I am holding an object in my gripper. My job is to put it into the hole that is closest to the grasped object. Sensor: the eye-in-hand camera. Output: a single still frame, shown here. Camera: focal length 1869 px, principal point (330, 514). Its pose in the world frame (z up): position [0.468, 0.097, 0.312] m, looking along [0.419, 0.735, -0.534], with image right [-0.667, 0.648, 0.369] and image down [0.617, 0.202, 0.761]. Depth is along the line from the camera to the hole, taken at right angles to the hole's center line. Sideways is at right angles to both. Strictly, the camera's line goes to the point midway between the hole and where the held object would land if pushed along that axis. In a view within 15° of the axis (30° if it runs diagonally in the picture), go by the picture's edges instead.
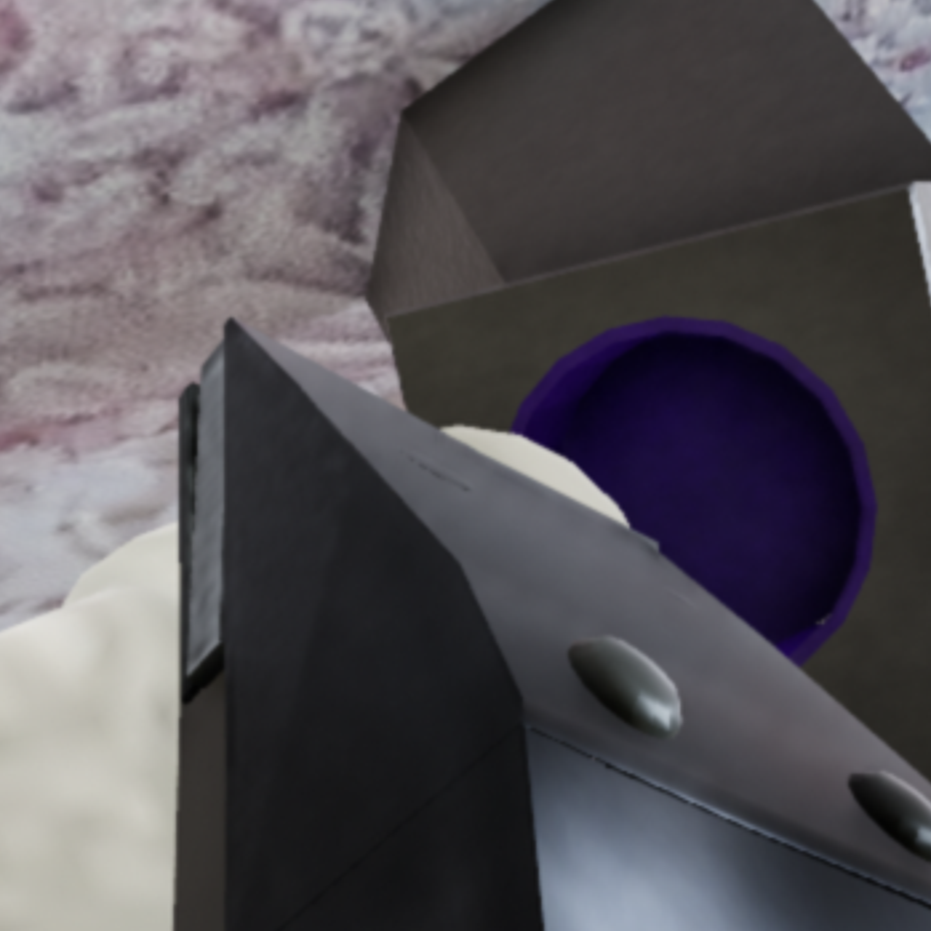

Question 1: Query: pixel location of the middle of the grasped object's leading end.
(494, 614)

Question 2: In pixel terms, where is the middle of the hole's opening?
(677, 510)

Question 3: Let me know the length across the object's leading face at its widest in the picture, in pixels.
392 px

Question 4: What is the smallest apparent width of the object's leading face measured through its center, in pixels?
322 px

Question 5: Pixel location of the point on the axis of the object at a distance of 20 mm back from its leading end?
(322, 709)

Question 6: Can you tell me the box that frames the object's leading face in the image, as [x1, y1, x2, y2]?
[334, 425, 673, 797]

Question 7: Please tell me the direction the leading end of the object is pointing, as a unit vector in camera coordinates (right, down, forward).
[0.56, -0.23, 0.79]

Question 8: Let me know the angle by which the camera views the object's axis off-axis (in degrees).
34.2°

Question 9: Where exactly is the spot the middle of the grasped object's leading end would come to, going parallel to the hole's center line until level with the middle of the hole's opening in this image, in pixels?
(640, 531)

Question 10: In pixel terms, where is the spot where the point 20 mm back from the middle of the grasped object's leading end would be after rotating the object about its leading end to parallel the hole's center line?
(371, 683)

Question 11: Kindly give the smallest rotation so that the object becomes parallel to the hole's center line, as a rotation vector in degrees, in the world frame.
[-2, -5, -10]

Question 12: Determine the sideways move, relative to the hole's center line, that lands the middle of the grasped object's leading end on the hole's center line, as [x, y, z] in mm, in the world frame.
[-3.5, 0.3, 0.6]

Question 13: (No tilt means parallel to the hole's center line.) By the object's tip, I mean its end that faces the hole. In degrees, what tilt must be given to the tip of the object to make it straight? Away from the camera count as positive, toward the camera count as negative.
+10.8°

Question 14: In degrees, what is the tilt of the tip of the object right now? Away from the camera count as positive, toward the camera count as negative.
-10.8°

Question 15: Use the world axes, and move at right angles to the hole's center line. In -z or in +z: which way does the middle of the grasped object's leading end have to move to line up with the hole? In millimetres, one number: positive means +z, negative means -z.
0.6

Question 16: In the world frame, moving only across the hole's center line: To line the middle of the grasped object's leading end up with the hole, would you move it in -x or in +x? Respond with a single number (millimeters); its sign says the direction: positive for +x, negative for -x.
-3.5

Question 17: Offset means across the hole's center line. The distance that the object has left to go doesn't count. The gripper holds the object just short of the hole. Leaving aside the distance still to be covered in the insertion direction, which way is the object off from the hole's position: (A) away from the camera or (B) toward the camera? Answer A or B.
A

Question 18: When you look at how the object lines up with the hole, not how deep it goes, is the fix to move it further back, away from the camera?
No

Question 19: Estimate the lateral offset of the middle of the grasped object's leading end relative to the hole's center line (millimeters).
3.6 mm
